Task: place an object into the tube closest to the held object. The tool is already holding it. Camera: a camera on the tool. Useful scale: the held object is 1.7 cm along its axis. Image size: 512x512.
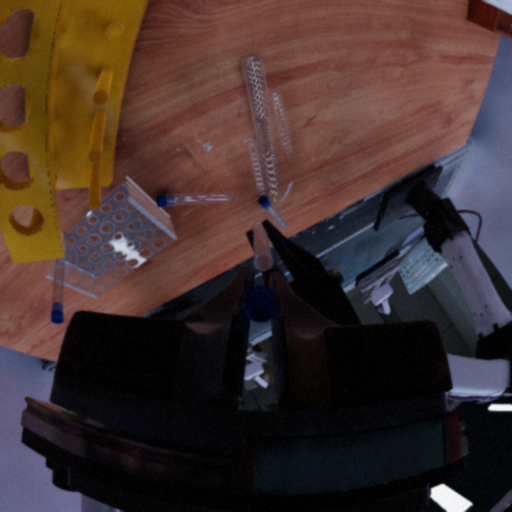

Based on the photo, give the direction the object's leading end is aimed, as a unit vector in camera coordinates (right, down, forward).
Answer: [0.04, -0.56, 0.83]
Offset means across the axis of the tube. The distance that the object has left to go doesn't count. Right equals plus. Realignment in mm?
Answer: 3.1 mm
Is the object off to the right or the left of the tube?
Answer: It's off to the left.
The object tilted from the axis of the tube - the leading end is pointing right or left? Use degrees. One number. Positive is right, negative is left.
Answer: +5
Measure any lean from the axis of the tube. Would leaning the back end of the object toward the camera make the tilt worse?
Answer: No
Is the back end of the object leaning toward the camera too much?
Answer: No
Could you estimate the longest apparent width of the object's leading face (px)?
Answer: 21
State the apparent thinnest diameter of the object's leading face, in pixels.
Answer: 15
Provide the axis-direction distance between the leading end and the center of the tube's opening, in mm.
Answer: 28.8
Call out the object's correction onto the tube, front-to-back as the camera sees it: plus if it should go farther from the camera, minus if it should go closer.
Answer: -2.0 mm
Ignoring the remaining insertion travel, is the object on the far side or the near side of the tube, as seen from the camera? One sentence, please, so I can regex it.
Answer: It is on the far side.
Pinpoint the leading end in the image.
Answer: [260, 290]
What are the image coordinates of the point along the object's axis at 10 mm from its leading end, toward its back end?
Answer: [260, 304]
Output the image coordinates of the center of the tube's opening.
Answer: [263, 262]
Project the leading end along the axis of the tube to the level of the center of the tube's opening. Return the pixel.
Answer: [258, 265]
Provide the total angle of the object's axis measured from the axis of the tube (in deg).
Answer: 10
